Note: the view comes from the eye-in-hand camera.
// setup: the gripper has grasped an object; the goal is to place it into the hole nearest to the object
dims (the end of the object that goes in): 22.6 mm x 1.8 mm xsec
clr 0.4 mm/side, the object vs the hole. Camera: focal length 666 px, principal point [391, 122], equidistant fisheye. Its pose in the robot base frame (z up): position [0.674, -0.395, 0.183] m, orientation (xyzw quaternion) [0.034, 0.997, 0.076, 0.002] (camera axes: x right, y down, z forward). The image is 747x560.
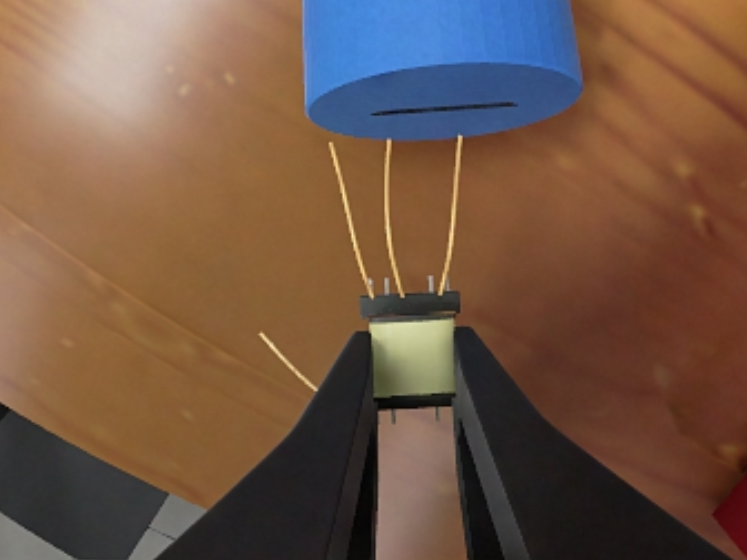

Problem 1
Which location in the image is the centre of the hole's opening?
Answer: [445, 108]
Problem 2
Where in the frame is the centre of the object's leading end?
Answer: [395, 138]
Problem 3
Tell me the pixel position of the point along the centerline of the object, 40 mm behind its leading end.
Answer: [408, 377]
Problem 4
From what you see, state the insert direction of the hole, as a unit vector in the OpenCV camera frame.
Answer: [-0.06, -0.97, 0.25]
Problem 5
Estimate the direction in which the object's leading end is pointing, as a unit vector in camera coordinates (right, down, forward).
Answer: [-0.05, -0.97, 0.24]
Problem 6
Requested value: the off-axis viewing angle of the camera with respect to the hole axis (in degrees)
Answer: 75°
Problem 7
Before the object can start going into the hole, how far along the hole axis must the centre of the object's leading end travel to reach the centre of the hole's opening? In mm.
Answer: 7.1 mm
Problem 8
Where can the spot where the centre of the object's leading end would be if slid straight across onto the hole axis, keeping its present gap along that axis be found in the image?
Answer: [448, 146]
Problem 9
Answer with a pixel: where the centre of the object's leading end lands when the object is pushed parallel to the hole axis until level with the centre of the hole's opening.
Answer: [392, 98]
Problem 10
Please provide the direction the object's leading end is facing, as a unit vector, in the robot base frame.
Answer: [-0.01, -0.92, -0.38]
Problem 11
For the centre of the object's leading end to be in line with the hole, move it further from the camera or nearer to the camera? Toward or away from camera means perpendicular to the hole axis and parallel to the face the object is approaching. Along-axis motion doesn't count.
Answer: Further
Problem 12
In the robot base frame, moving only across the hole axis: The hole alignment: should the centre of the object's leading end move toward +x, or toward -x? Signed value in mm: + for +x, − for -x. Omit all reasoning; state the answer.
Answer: -9.5
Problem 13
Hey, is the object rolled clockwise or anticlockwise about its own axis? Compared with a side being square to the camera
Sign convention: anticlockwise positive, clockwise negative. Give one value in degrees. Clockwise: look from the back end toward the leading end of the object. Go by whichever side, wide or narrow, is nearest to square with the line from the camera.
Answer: -1
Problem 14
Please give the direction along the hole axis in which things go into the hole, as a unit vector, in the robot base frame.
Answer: [0.00, -0.92, -0.39]
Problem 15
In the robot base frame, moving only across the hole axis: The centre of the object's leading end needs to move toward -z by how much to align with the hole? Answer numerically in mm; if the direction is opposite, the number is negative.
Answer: 8.5
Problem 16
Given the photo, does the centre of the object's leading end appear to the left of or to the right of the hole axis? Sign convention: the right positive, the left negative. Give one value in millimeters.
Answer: -9.1
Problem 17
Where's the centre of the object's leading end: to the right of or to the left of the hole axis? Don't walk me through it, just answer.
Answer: Left
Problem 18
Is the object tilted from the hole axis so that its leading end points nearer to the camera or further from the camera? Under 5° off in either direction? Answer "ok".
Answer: ok
